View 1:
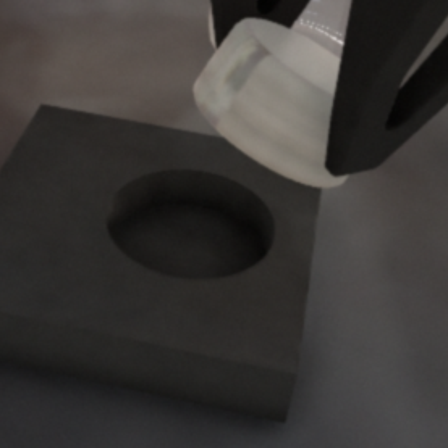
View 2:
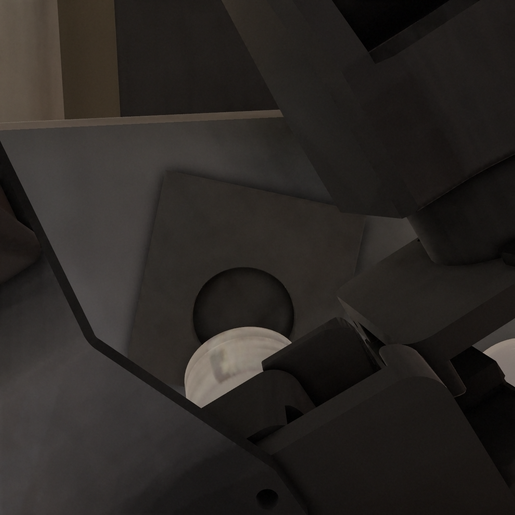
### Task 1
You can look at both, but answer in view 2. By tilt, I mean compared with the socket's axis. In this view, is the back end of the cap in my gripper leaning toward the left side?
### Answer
No
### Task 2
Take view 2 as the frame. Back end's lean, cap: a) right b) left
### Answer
a
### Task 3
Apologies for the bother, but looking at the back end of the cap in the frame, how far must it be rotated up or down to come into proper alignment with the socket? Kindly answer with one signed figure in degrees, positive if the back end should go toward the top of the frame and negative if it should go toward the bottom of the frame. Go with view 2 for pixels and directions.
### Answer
+24°
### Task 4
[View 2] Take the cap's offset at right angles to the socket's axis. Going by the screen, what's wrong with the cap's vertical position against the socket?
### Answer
It's low
